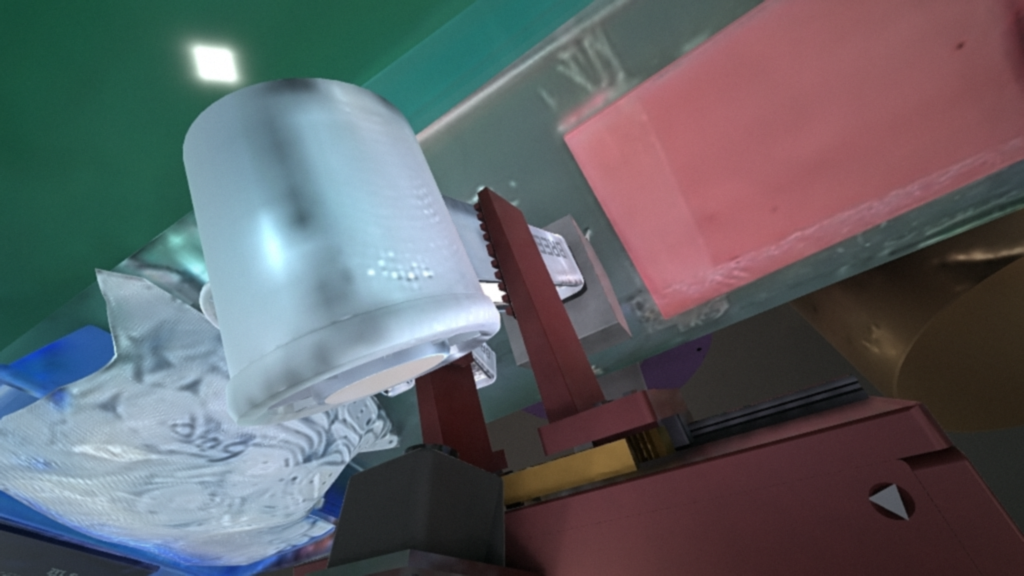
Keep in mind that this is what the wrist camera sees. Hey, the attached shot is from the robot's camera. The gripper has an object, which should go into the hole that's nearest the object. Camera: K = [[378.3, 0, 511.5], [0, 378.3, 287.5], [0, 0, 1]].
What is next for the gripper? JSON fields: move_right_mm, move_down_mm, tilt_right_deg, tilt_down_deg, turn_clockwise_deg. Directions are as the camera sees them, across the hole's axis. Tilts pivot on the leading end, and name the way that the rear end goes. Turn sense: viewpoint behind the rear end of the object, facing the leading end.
{"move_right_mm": -2.1, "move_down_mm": -0.9, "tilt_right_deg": 4, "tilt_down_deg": -16, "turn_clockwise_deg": 0}
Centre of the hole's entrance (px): [553, 277]
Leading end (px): [549, 271]
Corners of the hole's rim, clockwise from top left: [520, 265], [567, 240], [589, 291], [538, 315]
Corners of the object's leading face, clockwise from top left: [515, 258], [560, 230], [587, 286], [538, 312]
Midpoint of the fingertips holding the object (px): [460, 234]
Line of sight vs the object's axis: 23.2 degrees
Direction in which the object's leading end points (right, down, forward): [0.48, 0.01, 0.88]
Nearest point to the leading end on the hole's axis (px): [545, 270]
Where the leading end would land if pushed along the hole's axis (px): [556, 278]
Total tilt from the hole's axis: 16.8 degrees
